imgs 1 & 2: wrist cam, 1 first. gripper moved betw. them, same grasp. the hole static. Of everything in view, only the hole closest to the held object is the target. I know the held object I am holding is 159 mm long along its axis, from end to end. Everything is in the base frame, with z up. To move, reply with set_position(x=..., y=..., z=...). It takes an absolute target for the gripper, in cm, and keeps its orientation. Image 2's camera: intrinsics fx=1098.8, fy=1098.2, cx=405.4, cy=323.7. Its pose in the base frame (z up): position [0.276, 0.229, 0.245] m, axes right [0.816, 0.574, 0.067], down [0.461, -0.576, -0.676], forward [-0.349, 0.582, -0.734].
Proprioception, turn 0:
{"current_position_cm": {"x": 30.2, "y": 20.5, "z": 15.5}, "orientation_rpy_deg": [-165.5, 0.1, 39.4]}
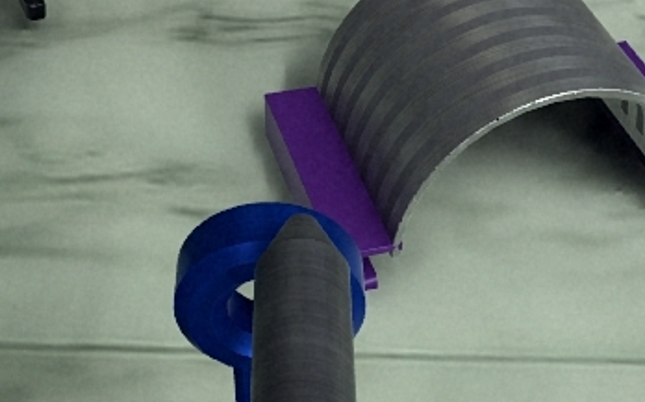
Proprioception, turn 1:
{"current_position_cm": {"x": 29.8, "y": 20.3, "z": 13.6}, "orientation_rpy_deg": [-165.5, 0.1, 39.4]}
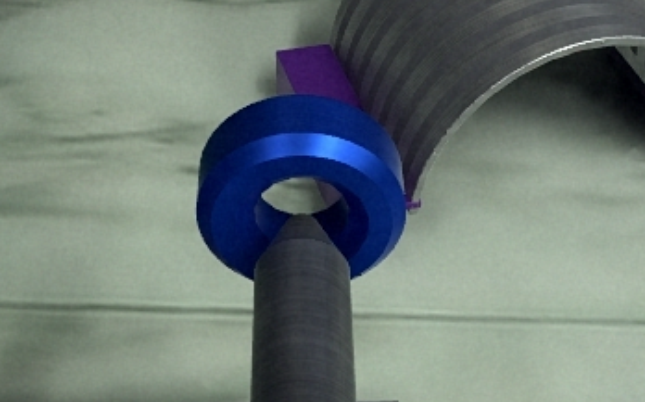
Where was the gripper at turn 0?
{"x": 30.2, "y": 20.5, "z": 15.5}
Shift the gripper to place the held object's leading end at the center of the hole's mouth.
set_position(x=29.8, y=20.3, z=13.5)
